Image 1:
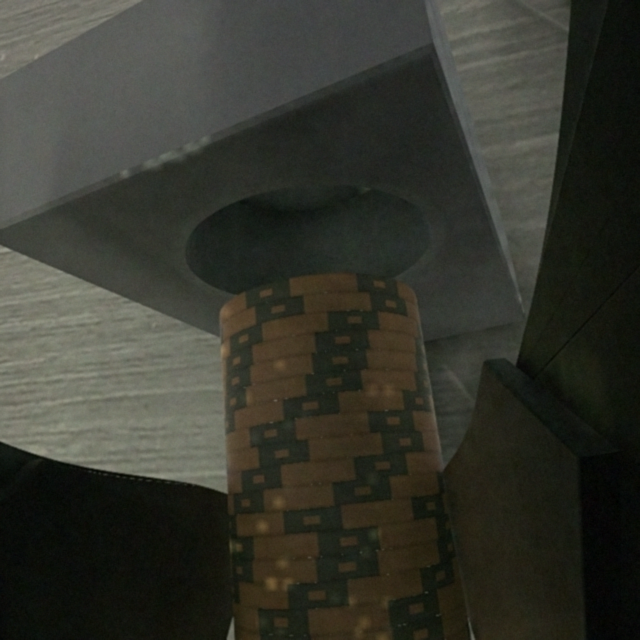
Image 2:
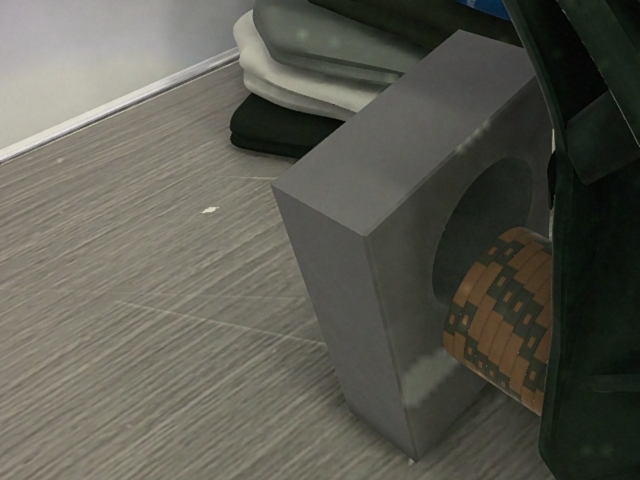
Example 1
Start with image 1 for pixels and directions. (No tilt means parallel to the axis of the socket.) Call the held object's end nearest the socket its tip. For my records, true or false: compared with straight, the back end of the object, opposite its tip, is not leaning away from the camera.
False
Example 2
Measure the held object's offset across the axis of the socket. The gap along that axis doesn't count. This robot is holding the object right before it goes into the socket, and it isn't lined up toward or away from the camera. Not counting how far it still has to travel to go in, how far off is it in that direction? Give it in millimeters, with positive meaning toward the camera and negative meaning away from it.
-16 mm
